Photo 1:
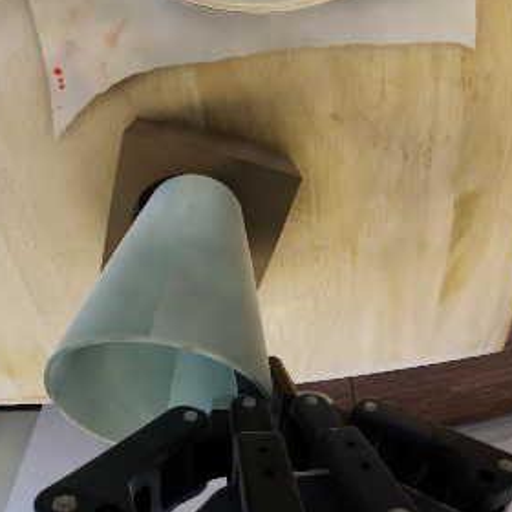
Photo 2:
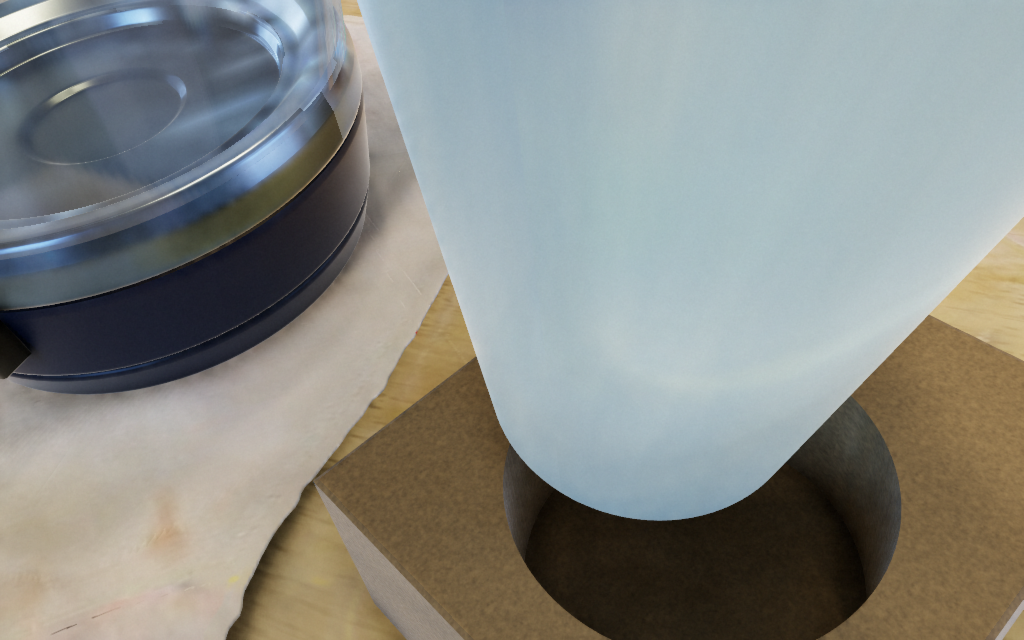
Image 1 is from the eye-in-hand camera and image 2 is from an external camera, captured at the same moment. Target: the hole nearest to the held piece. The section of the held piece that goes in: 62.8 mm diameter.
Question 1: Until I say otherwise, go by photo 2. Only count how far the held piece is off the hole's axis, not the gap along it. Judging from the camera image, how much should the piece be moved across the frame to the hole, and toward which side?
8.7 mm toward the right

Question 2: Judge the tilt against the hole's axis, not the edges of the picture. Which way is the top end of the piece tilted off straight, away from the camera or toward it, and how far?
Toward the camera, 8 degrees

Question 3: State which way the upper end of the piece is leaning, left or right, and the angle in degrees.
Right, 7 degrees

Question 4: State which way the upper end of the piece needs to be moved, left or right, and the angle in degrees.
Left, 7 degrees

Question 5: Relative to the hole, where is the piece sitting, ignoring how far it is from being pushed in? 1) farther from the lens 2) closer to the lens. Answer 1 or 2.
1
